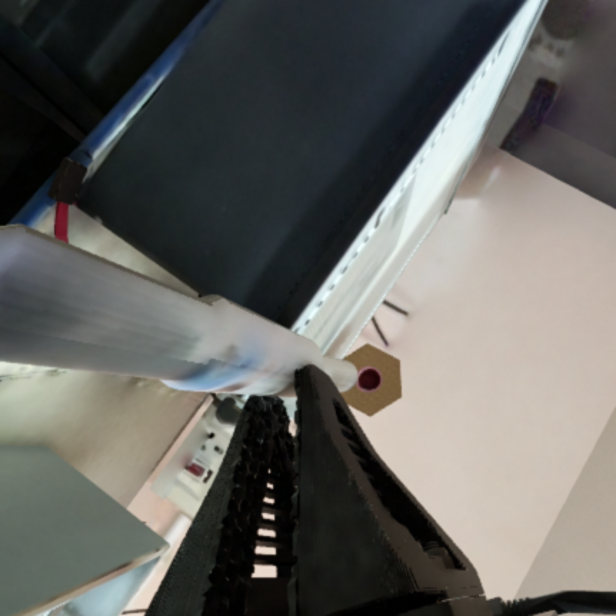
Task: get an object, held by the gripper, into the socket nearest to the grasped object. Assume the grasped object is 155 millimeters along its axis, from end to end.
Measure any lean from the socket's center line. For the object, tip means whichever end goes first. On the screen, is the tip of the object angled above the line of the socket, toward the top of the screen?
No
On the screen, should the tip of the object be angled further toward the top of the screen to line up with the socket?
Yes
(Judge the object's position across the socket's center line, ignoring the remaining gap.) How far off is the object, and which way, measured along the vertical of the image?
2.0 mm toward the top
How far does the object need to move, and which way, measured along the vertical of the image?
2.0 mm toward the bottom
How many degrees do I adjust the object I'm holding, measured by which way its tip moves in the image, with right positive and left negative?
-14°
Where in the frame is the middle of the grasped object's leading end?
(341, 376)
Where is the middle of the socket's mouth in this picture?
(368, 379)
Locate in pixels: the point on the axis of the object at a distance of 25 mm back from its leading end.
(321, 371)
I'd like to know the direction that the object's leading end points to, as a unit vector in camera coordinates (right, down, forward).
[0.36, 0.17, 0.92]
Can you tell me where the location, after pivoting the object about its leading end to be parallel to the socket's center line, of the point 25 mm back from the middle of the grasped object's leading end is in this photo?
(335, 375)
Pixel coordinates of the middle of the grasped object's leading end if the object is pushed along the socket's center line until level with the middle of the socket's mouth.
(360, 377)
